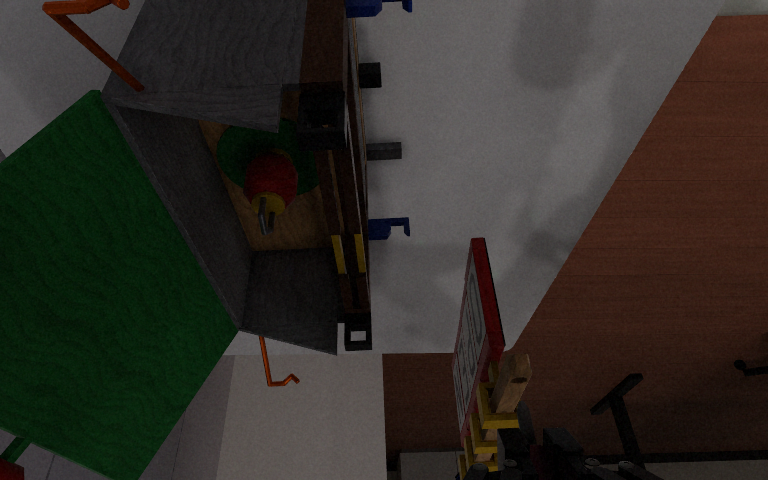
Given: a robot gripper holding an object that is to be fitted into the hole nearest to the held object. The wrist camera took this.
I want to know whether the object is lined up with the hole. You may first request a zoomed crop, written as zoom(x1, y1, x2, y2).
zoom(430, 320, 590, 480)
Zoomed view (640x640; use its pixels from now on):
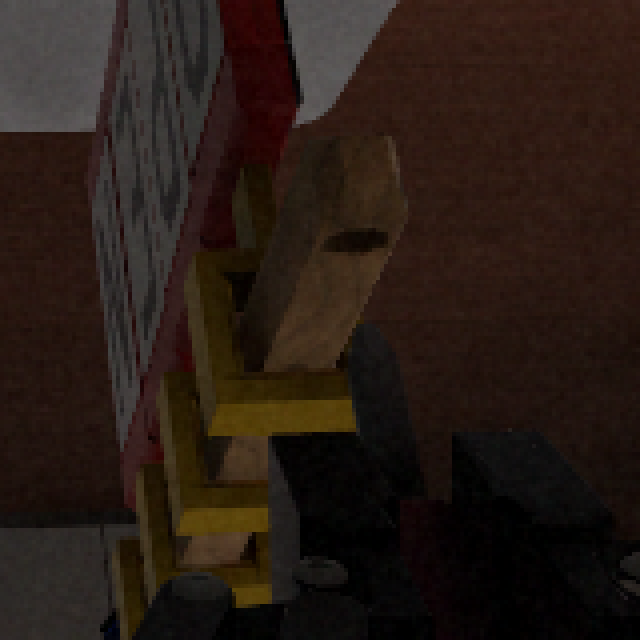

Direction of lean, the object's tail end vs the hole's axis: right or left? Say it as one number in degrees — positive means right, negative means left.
-1

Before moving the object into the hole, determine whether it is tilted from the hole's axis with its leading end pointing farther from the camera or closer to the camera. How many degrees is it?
farther, 5°

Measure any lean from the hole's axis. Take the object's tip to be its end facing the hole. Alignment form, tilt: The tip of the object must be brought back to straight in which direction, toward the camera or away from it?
The tip must be brought back 5° toward the camera.

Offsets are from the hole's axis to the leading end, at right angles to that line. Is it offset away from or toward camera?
Toward

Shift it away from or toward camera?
Away
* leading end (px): x=365, y=325
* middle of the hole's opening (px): x=355, y=241
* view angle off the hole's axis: 70°
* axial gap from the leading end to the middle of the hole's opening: 10 mm
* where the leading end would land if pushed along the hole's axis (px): x=346, y=231
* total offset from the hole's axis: 3 mm
